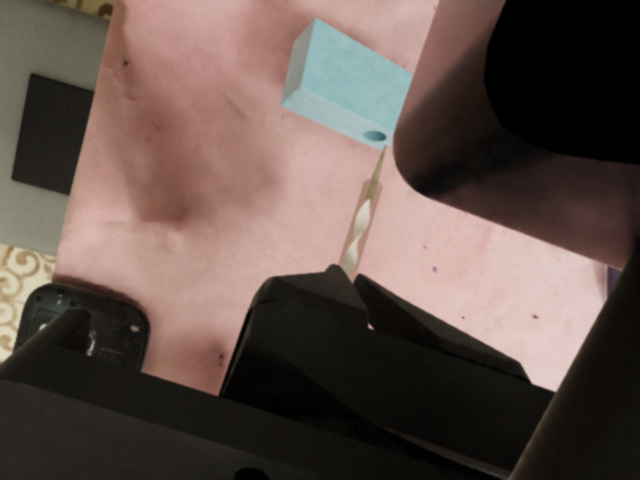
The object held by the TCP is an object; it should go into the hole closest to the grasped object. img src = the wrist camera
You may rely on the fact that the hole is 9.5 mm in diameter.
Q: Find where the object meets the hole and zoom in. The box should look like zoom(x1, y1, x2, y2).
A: zoom(330, 100, 440, 210)
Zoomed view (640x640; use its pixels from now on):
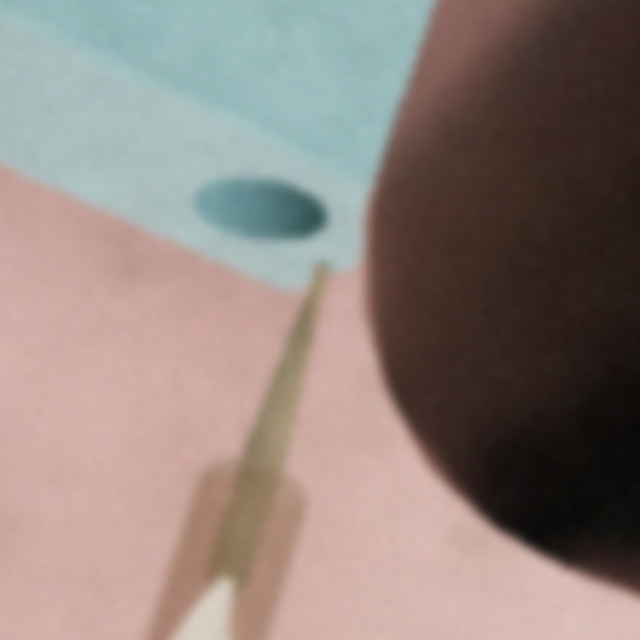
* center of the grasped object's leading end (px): [324, 263]
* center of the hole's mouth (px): [260, 210]
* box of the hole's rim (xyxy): [193, 178, 327, 241]
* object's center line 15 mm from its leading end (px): [263, 458]
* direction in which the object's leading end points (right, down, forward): [0.31, -0.92, 0.23]
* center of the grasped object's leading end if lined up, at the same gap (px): [250, 266]
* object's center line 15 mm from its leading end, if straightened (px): [289, 469]
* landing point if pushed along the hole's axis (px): [334, 206]
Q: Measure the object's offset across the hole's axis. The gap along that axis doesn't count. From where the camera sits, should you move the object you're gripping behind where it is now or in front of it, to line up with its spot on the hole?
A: Behind
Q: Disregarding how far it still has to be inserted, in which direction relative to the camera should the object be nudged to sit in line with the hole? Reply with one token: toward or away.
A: away
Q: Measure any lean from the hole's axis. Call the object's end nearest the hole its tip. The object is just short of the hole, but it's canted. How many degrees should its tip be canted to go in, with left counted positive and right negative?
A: +7°
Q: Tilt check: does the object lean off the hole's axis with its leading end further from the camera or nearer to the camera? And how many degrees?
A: 4 deg further
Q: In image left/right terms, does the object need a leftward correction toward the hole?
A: Yes
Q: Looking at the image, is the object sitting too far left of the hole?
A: No
